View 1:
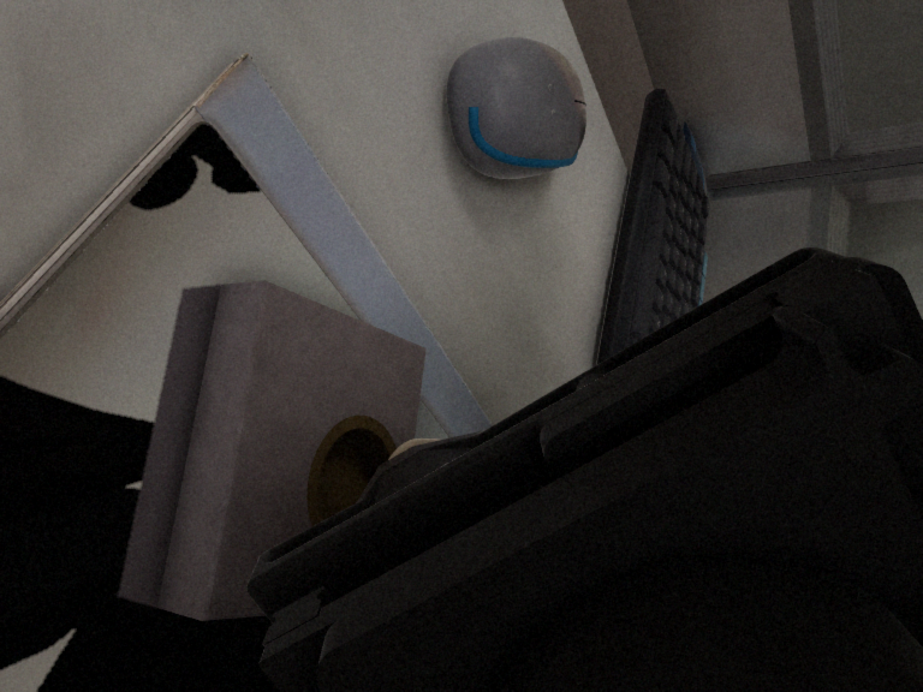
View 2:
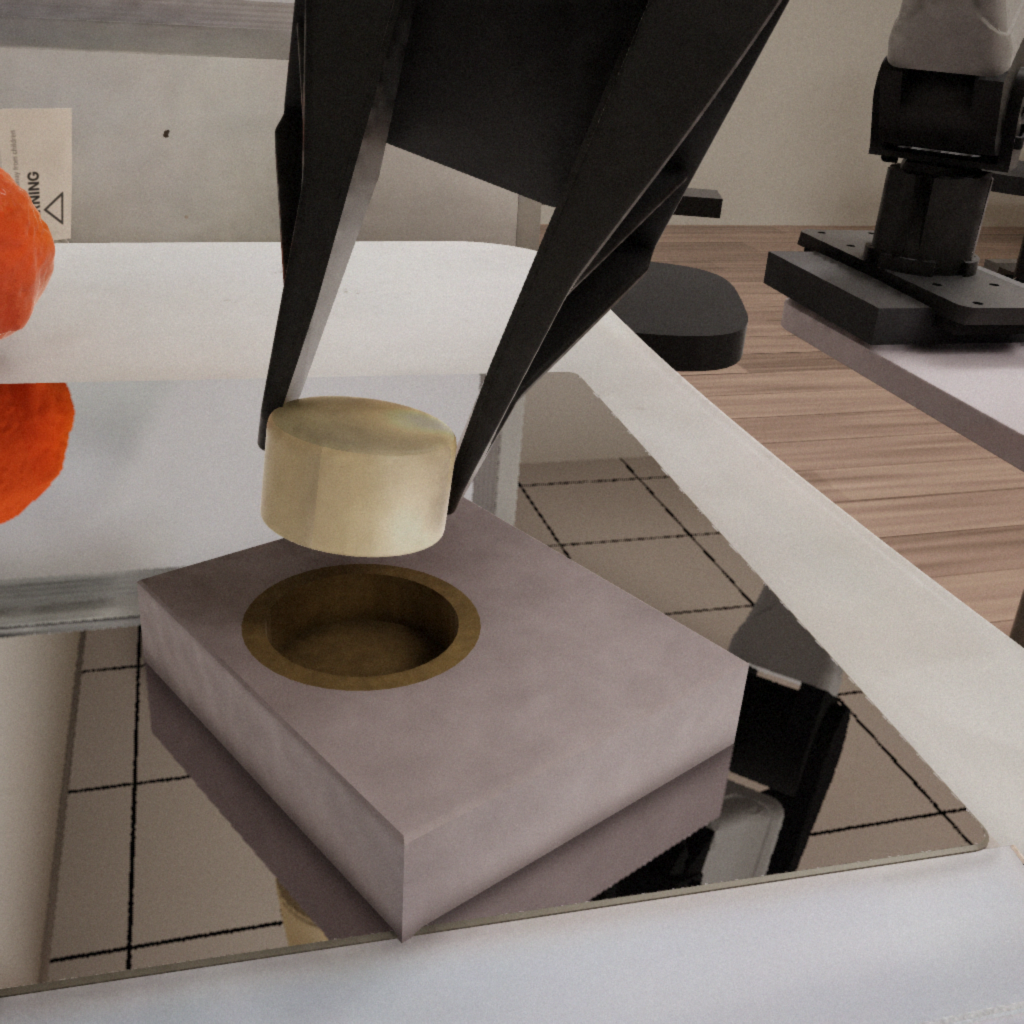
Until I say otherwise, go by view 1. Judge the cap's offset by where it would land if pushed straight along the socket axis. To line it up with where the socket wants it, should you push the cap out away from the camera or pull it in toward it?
Pull in

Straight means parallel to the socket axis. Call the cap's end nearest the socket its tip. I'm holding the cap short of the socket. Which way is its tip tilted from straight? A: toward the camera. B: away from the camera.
B

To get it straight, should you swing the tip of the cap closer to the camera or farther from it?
closer
